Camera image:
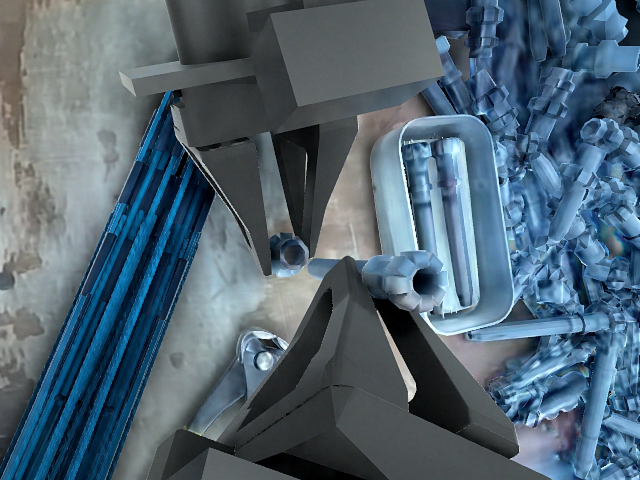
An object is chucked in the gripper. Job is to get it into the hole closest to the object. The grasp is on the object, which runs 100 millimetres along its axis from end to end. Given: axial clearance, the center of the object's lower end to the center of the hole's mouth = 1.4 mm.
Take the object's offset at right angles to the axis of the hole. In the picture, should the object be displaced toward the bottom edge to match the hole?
No
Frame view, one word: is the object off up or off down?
down
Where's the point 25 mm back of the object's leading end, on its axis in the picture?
[331, 269]
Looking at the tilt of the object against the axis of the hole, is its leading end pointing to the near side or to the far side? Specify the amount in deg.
0°
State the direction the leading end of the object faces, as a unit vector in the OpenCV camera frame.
[-0.33, 0.02, 0.94]
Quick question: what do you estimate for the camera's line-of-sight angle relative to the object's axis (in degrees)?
18
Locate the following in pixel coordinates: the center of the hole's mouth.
[294, 254]
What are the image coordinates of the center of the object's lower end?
[313, 267]
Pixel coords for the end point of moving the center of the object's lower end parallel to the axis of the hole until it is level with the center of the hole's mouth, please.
[312, 267]
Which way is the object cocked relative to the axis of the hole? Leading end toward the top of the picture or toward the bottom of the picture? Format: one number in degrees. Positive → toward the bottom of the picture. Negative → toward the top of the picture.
-1
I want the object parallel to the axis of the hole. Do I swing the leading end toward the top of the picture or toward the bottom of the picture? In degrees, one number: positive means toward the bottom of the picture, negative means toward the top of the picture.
1
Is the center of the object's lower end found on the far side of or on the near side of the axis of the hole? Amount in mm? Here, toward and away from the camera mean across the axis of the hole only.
9.0 mm to the far side
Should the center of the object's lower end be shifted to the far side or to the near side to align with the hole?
Near side
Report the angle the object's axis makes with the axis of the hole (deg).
1
